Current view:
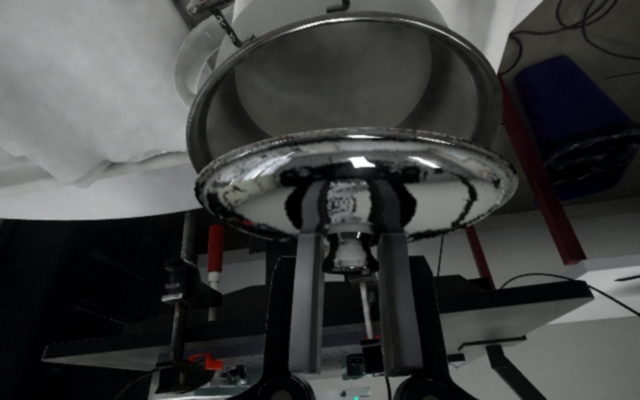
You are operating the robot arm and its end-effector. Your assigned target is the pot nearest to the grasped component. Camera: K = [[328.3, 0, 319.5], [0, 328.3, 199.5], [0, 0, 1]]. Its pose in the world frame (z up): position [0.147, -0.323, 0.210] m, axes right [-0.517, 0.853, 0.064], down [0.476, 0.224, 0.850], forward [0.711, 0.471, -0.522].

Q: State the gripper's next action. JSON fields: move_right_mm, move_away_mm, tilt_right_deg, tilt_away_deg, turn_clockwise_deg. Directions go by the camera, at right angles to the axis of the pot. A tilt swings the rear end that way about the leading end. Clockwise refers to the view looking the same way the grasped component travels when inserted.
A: {"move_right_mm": -1.0, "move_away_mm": 0.1, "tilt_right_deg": 6, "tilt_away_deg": -12, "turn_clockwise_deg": 0}
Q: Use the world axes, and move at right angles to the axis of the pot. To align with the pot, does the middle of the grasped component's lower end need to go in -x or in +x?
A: +x
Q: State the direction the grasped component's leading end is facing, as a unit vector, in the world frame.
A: [-0.23, -0.06, -0.97]
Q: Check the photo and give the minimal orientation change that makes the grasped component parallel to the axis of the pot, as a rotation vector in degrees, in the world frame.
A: [3, -13, 0]
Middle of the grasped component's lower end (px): (351, 197)
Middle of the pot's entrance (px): (343, 161)
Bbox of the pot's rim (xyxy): [193, 25, 494, 226]
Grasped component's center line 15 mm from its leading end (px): (352, 243)
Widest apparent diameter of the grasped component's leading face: 308 px
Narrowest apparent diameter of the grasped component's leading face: 108 px
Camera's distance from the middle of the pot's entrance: 11.3 cm
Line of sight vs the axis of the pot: 52.4 degrees
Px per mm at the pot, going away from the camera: 1.8
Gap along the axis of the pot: 14.3 mm
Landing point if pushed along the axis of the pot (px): (346, 161)
